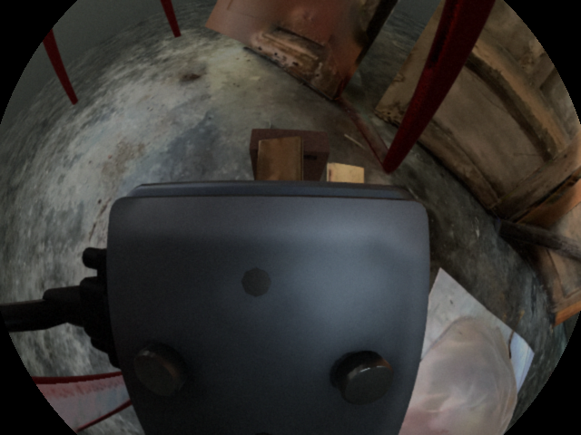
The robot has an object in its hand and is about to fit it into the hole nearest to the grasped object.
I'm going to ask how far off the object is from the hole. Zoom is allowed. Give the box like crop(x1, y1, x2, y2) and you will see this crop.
crop(190, 80, 330, 220)
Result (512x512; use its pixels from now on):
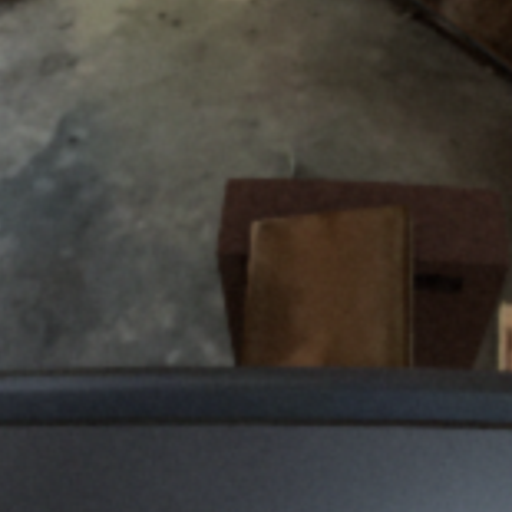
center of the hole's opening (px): [391, 281]
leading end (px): [331, 218]
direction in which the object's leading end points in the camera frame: [0.01, -0.95, 0.31]
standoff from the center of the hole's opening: 1.6 mm
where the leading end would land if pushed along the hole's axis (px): [331, 214]
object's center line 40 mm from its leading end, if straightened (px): [326, 335]
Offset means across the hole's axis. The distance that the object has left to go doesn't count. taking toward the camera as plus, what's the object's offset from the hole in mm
+31.8 mm
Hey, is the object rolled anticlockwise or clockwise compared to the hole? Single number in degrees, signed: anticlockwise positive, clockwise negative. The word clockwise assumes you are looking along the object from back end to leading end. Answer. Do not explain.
14
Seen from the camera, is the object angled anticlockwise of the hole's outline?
Yes
